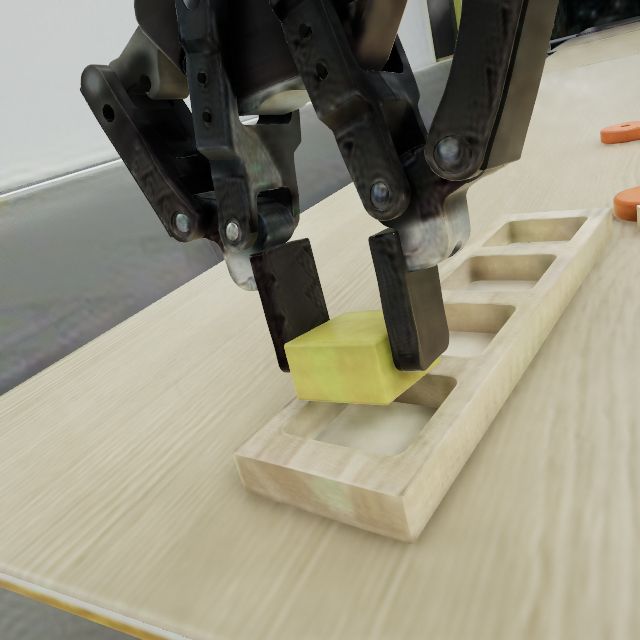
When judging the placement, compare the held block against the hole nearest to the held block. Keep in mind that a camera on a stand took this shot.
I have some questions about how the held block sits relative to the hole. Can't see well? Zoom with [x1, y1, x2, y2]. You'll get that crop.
[210, 290, 560, 640]
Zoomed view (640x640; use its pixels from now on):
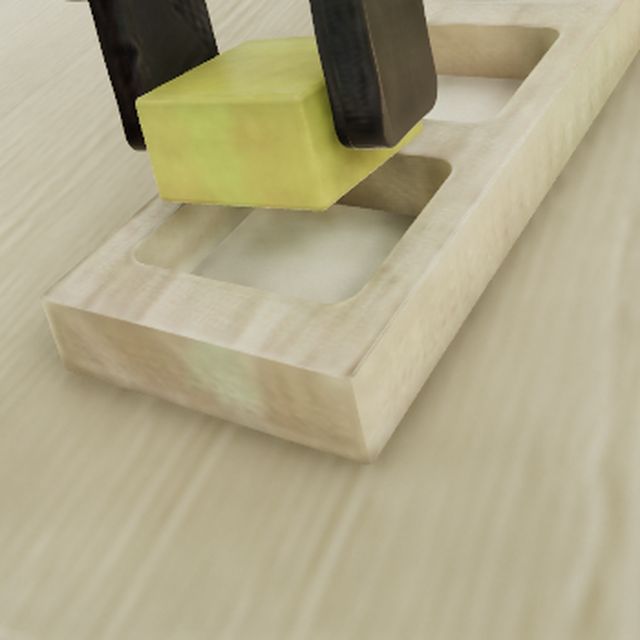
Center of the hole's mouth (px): (294, 209)
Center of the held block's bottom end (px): (293, 167)
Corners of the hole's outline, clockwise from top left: (122, 258), (256, 137), (464, 160), (345, 307)
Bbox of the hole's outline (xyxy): [122, 137, 464, 307]
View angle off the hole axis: 60°
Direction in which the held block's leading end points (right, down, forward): [0.24, 0.95, 0.21]
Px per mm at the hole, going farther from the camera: 3.3
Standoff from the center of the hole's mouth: 5.1 mm
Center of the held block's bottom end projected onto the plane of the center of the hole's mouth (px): (299, 195)
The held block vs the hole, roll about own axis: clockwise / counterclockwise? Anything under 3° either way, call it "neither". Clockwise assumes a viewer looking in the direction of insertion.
neither
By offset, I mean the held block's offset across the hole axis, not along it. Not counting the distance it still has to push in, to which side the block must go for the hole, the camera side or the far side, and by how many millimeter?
To the camera side, 3.7 mm.
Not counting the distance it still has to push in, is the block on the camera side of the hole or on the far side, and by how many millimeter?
On the far side, 3.7 mm.
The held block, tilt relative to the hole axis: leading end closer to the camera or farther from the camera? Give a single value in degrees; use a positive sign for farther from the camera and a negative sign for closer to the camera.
-9
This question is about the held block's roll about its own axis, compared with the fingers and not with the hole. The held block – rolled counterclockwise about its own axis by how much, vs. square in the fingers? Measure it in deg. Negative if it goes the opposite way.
-5
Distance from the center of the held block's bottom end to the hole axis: 4.0 mm
